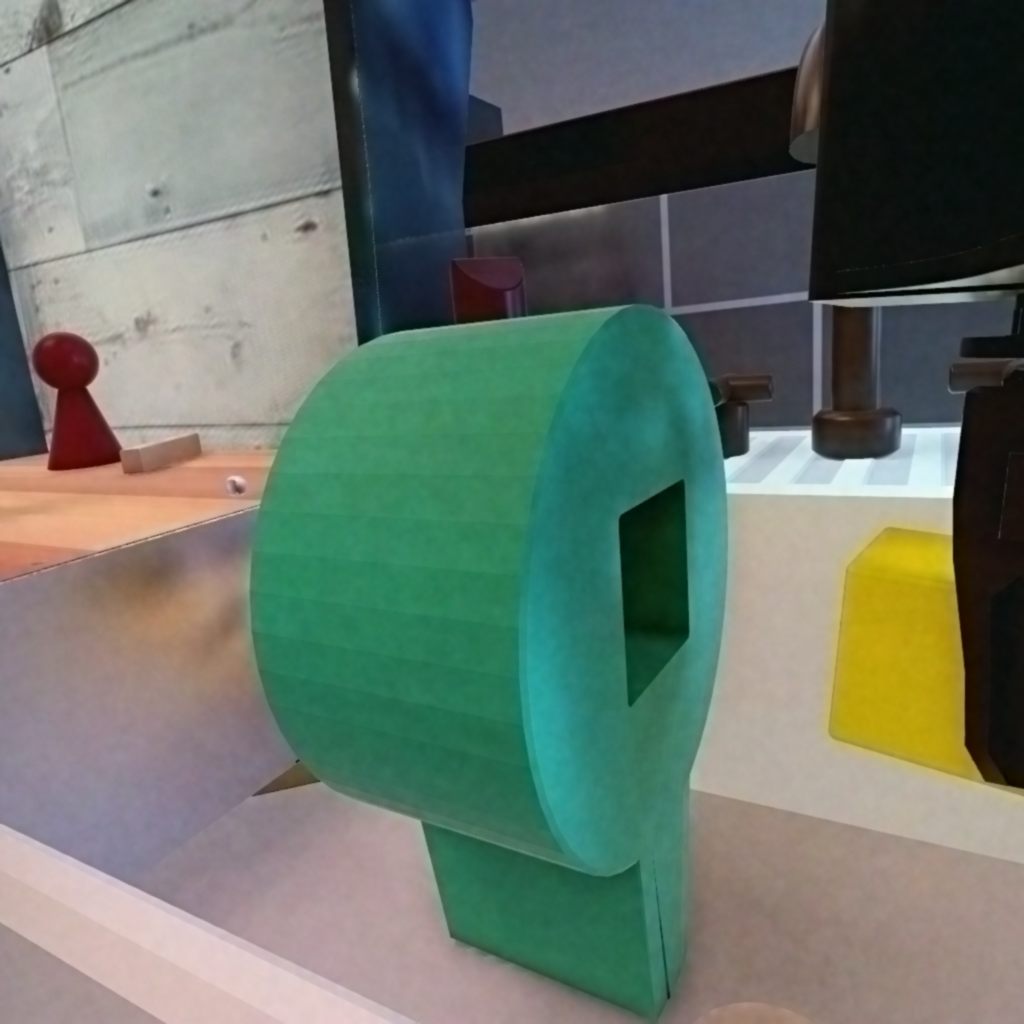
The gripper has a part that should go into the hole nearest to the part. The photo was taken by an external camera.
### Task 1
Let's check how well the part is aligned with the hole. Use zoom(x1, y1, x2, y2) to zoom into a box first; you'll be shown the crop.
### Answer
zoom(540, 380, 980, 820)
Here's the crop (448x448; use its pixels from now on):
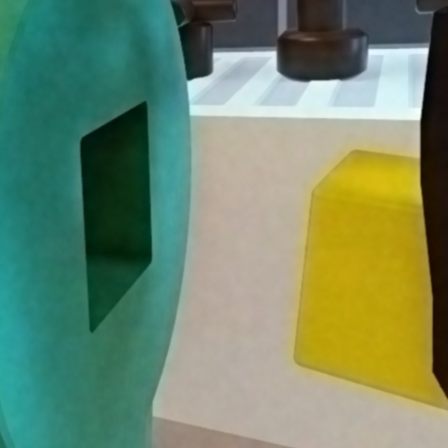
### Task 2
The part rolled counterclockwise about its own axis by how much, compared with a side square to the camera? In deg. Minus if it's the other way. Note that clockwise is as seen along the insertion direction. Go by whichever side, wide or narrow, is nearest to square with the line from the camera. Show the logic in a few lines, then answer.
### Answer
Across its leading end, its midline runs from [313, 329] to [332, 165]
Square to the camera, that would run from [306, 336] to [338, 163]
So it's rolled about 20° counterclockwise
So: +20
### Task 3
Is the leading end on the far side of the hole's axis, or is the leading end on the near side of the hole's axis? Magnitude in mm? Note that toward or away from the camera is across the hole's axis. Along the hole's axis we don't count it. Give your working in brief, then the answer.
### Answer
Leading end at [322, 249], hole at [120, 208]
Gap along the axis ≈ 33.5 mm
Pushed straight in, it lands at [121, 228]
Its miss has a component of 2.6 px to the far side
Scale that way ≈ 1.82 px/mm
Offset = 2.6 / 1.82 = 1.4 mm
So: 1.4 mm to the far side
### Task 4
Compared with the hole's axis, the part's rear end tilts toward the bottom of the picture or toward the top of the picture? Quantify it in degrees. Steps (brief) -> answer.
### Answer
Leading end at [322, 249]
10 mm back along its center line: [392, 264]
If it were straight, that would be at [394, 257]
The difference has a component of 7.4 px toward the bottom of the picture
At about 6.57 px/mm, that's 7.4 / 6.57 = 1.1 mm
Its rear end leans asin(1.1 / 10) = 6° that way, so its leading end points toward the top of the picture
So: 6 degrees down
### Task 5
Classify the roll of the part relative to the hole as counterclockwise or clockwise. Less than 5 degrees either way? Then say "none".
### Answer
none
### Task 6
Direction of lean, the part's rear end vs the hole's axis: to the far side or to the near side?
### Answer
Near side
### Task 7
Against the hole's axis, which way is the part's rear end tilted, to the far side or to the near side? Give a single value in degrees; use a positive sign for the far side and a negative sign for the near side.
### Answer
-4
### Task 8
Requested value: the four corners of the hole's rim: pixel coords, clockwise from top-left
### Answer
[79, 138], [147, 99], [152, 261], [89, 335]
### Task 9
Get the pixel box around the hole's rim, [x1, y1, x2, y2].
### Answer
[79, 99, 152, 335]
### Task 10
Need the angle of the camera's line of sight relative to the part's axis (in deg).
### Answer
81
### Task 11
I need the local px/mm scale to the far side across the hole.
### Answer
1.8
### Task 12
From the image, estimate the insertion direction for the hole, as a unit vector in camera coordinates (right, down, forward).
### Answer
[-0.86, -0.04, 0.51]
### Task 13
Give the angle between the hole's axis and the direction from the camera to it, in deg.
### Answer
71
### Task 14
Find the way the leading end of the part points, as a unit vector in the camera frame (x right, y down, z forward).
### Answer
[-0.80, -0.14, 0.58]
